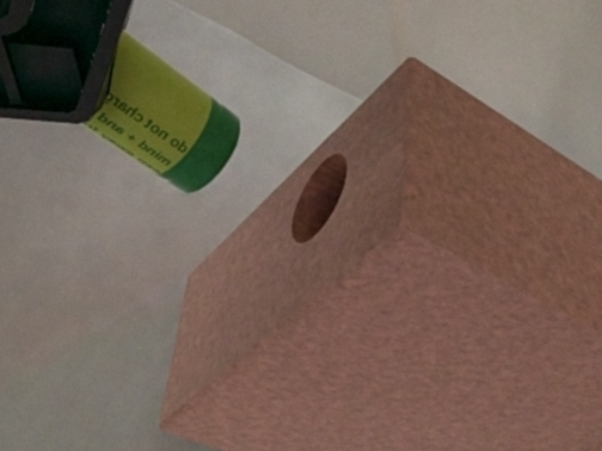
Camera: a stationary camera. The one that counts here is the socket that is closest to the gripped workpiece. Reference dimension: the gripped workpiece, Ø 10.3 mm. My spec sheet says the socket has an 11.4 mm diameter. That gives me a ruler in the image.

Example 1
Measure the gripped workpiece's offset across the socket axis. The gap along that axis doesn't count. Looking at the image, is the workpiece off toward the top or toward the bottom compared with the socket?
It's off toward the bottom of the image.

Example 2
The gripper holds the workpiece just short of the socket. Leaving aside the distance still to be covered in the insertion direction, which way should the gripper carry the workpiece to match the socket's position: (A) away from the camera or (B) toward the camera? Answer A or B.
B

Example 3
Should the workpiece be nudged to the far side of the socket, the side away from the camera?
No

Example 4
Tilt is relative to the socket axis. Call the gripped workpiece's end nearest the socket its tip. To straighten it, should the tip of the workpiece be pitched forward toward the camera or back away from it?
The tip should be pitched forward toward the camera.

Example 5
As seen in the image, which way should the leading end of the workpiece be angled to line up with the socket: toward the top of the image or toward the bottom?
top
